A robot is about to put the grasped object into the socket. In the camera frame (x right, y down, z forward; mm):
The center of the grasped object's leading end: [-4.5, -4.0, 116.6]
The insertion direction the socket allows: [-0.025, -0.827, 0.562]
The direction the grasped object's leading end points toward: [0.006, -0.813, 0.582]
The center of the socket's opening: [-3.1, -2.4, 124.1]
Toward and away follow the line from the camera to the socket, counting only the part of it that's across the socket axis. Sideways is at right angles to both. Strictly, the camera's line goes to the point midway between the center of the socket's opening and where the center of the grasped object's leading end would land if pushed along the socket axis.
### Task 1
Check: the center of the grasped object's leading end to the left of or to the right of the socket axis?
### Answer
left
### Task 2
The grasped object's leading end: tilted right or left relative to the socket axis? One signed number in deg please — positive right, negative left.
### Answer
2
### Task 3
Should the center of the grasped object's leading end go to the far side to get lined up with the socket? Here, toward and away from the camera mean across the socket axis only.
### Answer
yes
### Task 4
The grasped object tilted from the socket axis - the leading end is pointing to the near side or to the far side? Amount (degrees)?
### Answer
far side, 1 degree
